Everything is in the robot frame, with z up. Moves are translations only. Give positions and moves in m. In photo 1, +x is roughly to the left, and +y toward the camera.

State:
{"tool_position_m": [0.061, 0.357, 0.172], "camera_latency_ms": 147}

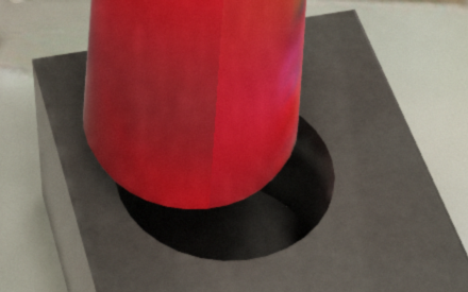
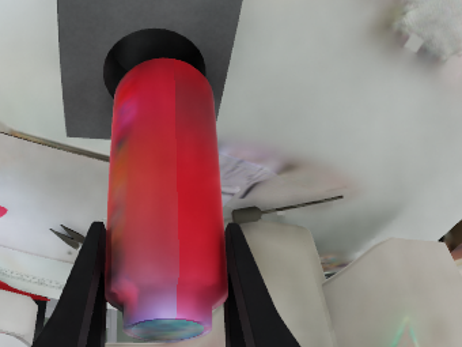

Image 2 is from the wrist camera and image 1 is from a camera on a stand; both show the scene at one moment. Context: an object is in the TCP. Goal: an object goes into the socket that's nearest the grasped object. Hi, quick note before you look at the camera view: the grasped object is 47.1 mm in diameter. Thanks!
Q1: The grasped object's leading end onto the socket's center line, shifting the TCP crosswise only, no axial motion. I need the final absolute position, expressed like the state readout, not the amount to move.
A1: [0.052, 0.365, 0.172]
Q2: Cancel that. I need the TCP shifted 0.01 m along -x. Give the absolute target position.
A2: [0.051, 0.357, 0.172]
